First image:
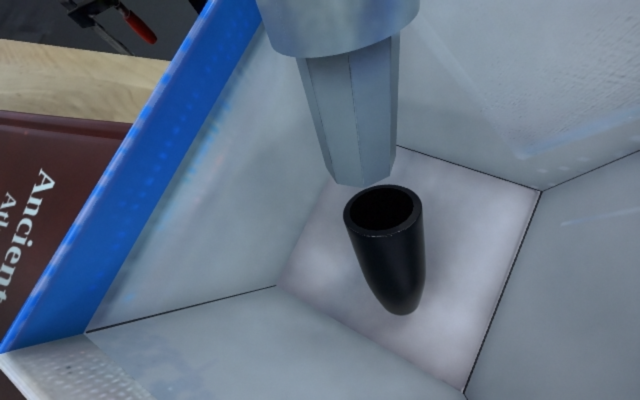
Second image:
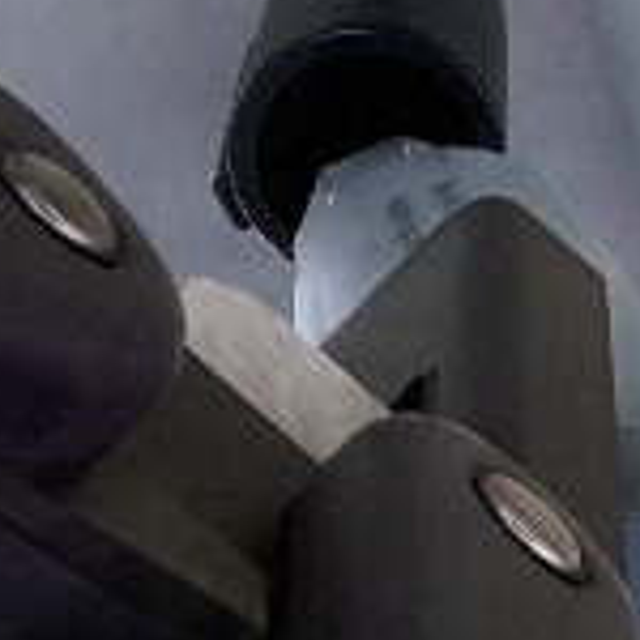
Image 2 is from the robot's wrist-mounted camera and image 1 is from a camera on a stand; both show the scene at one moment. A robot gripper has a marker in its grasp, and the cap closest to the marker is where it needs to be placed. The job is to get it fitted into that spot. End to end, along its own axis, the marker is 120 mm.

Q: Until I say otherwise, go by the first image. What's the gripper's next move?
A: Swing the marker's rear end 5° left and 15° away from the camera, pivoting on its leading end. Move the marker 2 mm right and 3 mm away from the camera. Then push it straight in.
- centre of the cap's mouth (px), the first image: (380, 207)
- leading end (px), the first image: (360, 161)
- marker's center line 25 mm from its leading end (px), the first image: (345, 49)
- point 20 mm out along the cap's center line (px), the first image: (366, 145)
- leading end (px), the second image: (402, 243)
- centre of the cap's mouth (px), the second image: (366, 158)
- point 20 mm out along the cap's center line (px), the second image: (351, 261)
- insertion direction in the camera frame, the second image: [-0.01, -0.31, 0.95]
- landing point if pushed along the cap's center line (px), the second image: (413, 152)
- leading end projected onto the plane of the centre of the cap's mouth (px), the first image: (373, 215)
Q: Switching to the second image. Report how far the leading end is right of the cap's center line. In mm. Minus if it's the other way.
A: 4
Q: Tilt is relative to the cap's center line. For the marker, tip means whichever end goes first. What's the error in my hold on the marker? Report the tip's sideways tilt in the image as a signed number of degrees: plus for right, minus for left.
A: -5°
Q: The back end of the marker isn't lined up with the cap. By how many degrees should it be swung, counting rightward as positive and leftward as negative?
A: -5°
